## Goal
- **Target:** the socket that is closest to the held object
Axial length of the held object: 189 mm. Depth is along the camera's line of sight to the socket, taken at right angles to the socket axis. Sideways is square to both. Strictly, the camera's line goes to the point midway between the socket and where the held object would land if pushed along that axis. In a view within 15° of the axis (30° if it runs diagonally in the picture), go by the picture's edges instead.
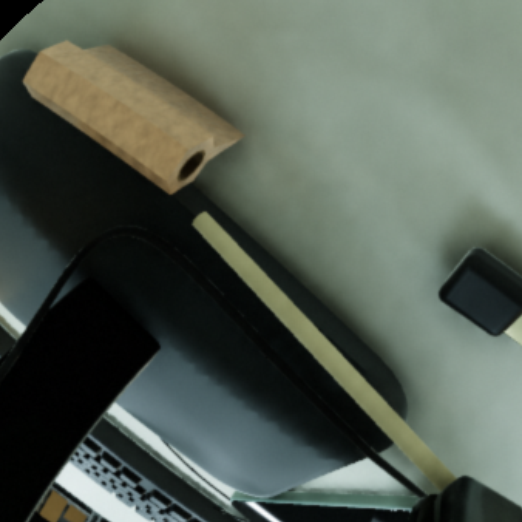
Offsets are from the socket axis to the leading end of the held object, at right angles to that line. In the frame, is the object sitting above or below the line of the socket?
Below

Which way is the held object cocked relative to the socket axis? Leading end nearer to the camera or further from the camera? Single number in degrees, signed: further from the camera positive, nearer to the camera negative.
+13

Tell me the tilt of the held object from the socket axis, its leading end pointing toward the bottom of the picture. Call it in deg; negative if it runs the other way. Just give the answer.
-7
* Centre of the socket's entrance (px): (191,165)
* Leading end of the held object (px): (200,219)
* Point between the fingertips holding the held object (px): (467,502)
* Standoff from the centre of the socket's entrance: 11 mm
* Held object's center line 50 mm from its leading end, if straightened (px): (358,344)
